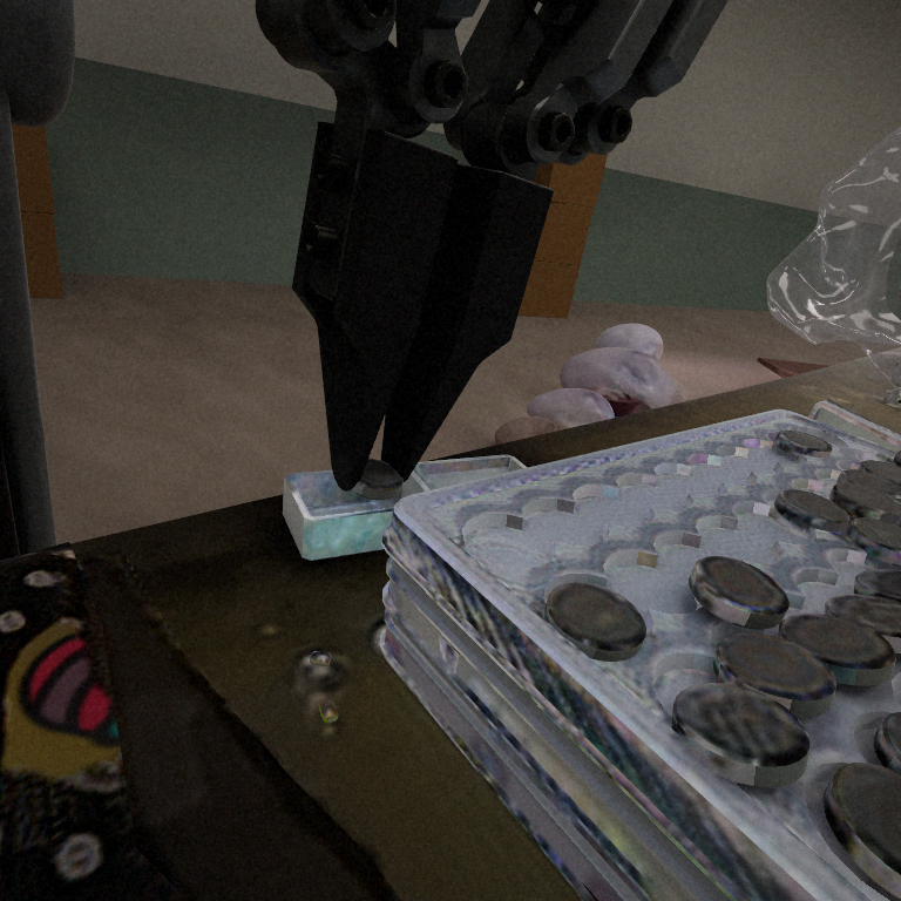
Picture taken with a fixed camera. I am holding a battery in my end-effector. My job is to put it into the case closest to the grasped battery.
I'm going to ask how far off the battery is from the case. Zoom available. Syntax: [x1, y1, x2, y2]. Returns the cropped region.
[230, 340, 510, 620]
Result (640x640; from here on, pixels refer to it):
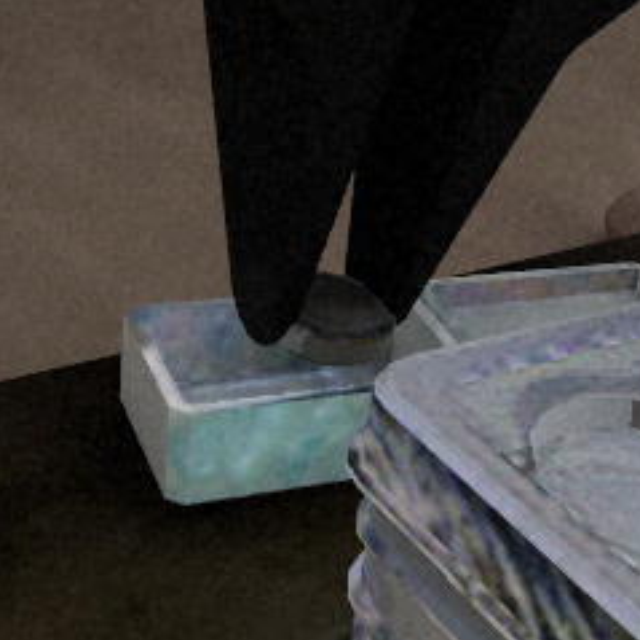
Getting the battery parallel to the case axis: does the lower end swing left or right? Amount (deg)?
Right, 8°
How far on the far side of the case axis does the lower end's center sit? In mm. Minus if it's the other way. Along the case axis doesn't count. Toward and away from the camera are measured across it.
-2
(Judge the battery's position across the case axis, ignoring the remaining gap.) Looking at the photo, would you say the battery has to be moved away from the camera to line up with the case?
Yes
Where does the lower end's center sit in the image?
[322, 333]
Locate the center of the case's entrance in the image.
[302, 342]
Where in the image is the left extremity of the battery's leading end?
[255, 318]
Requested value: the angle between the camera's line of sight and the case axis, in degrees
61°
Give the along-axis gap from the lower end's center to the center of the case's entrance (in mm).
2 mm
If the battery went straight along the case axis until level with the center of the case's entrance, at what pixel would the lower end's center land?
[320, 353]
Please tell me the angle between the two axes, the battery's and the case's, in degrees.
8°
